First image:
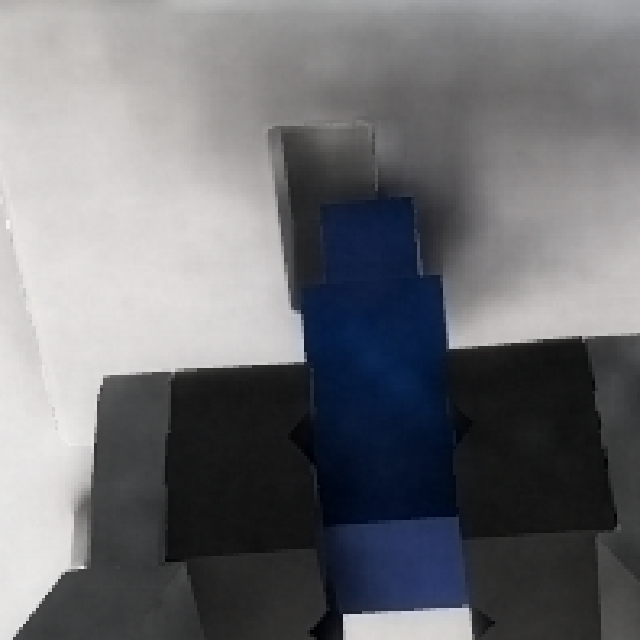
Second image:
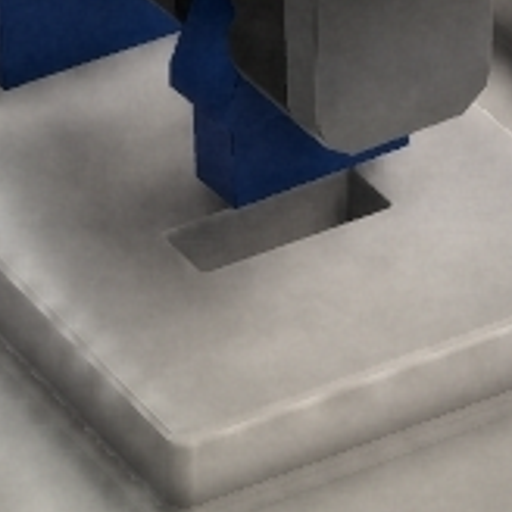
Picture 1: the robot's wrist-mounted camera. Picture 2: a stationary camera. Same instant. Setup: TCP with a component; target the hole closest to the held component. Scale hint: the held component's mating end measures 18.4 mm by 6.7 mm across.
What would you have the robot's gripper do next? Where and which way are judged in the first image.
Shift the component 4 mm left and 5 mm closer to the camera. Then guide it straight in.
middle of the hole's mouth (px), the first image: (330, 221)
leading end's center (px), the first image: (379, 287)
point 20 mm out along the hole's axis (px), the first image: (335, 428)
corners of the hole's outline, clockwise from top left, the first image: (266, 128), (370, 121), (389, 307), (292, 313)
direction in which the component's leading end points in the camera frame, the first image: [0.04, -0.61, 0.79]
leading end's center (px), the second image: (302, 160)
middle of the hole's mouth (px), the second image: (277, 218)
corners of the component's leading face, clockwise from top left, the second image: (195, 175), (368, 111), (410, 144), (235, 209)
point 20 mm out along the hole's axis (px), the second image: (270, 28)
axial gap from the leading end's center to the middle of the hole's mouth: 3 mm
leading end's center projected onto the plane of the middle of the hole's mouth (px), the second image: (303, 185)
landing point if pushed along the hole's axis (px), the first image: (378, 262)
